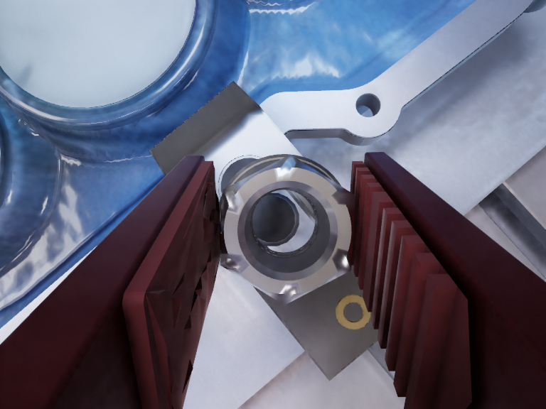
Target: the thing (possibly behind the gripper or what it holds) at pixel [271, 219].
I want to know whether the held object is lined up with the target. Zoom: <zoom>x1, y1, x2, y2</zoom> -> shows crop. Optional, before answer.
<zoom>160, 90, 370, 300</zoom>
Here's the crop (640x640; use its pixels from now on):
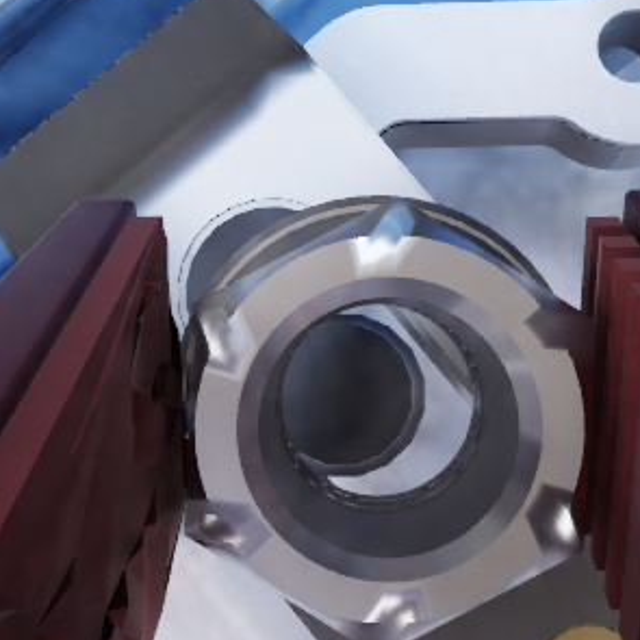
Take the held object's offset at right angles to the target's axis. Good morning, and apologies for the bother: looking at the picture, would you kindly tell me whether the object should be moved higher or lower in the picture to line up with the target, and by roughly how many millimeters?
Higher, by 0.7 mm
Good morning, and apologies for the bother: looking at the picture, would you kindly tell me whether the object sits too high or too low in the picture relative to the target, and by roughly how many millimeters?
Too low, by 0.7 mm
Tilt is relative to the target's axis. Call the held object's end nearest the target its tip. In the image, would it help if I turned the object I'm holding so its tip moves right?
Yes
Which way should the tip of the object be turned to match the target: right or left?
Right
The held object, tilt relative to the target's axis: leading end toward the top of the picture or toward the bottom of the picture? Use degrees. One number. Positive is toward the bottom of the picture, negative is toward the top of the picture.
-5
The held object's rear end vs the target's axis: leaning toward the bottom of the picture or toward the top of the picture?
Down
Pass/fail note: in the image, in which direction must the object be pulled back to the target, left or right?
Left
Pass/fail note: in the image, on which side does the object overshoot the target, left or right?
Right
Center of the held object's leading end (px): (377, 400)
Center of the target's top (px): (340, 394)
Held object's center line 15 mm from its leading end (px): (383, 415)
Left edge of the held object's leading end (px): (175, 401)
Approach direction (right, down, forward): [0.06, 0.07, 1.00]
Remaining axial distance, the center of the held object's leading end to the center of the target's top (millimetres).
Can't tell exactly when looking along the axis: about 2 to 13 mm. A side view would settle it.
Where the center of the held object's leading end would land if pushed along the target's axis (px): (380, 402)
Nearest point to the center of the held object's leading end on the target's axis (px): (333, 390)
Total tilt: 6°
